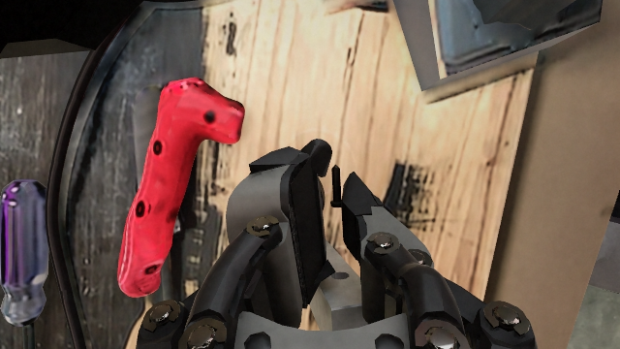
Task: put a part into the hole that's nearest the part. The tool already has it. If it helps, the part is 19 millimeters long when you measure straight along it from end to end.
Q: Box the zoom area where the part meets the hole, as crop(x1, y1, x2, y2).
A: crop(210, 120, 410, 320)
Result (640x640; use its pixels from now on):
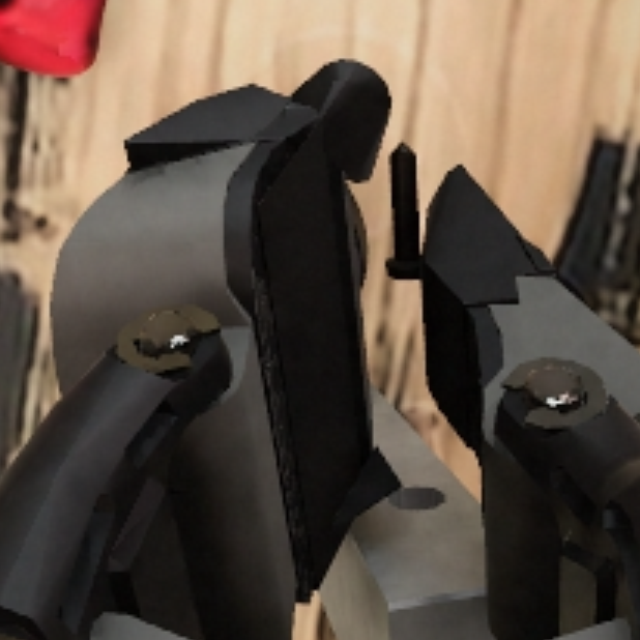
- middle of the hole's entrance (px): (417, 498)
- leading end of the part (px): (408, 274)
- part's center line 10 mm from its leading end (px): (405, 205)
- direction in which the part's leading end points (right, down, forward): [0.07, 0.97, 0.24]
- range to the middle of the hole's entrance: 15.1 cm
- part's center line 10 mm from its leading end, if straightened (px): (404, 203)
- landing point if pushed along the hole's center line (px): (421, 498)
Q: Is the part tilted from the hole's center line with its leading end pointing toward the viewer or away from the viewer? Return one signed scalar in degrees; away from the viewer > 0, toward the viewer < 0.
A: +9
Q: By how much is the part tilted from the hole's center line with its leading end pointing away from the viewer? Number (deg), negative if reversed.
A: +9
